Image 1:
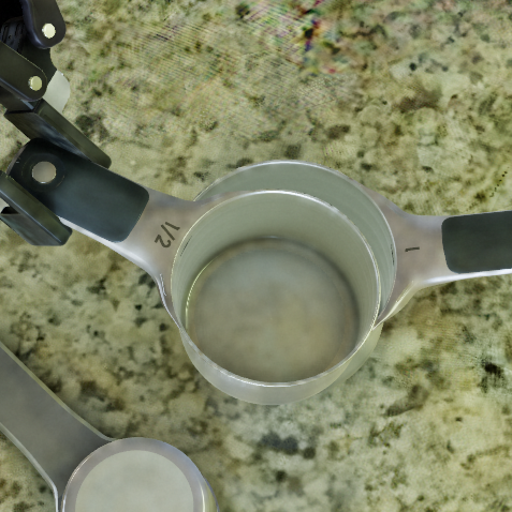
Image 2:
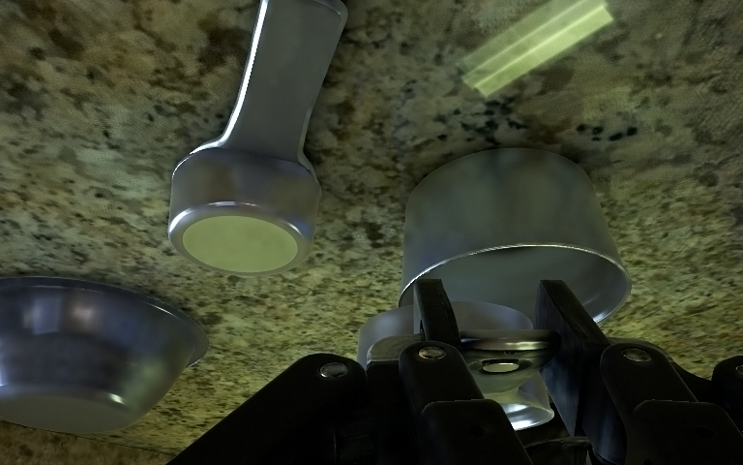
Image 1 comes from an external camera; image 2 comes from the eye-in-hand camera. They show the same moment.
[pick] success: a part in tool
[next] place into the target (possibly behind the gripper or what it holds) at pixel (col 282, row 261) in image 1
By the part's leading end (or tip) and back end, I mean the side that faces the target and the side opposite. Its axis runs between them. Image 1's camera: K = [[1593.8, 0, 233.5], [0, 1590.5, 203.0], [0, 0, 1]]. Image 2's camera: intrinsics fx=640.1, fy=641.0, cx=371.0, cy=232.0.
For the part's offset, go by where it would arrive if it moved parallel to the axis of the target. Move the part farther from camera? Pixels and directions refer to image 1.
Yes
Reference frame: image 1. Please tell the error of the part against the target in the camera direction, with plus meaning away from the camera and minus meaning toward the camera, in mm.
-25.4 mm
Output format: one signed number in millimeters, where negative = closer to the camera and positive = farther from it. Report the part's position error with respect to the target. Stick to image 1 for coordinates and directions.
-25.4
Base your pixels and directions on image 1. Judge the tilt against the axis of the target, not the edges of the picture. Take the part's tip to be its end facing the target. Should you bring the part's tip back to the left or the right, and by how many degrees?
The right, 6°
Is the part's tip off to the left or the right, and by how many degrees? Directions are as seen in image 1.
The left, 6°
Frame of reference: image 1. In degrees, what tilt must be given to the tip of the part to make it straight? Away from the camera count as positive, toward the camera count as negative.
-4°
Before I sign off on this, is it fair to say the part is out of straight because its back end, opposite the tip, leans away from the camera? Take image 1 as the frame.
No
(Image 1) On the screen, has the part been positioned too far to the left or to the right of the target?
It has been positioned too far to the left.
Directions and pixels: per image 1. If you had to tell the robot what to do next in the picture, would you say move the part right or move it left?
I'd say move it right.
